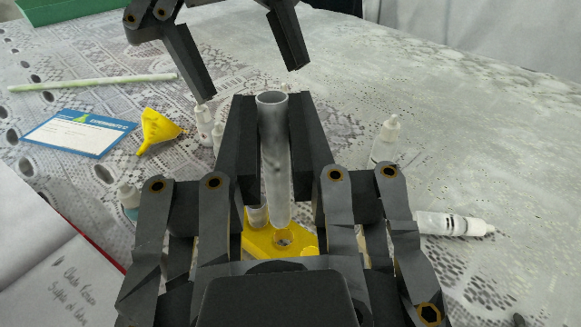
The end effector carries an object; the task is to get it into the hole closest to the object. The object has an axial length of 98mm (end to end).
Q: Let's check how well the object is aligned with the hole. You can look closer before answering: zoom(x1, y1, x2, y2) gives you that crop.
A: zoom(220, 150, 340, 270)
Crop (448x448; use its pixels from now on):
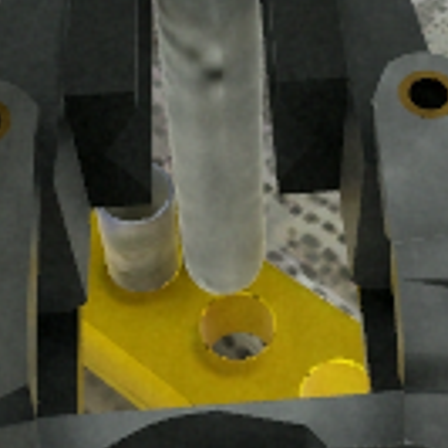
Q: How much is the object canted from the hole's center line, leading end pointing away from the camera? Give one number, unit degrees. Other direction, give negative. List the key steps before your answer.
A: If it were straight, the object would be seen about 32° from end-on
It's seen about 40° from end-on
Its upper end leans 40 - 32 = 8° further from the camera, so its leading end points nearer to the camera
=> -8
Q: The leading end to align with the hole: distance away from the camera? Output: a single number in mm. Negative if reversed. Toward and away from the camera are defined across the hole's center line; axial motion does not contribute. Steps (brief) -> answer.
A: Leading end at [225, 272], hole at [237, 324]
Gap along the axis ≈ 28.2 mm
Pushed straight in, it lands at [230, 343]
Its miss has a component of 18.3 px nearer to the camera
Scale that way ≈ 4.2 px/mm
Offset = 18.3 / 4.2 = 4.4 mm
=> 4.4
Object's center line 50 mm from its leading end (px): [212, 74]
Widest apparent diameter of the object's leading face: 67 px
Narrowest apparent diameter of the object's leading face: 53 px
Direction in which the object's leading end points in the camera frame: [0.02, 0.78, 0.62]
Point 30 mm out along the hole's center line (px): [233, 247]
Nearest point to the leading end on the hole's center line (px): [233, 252]
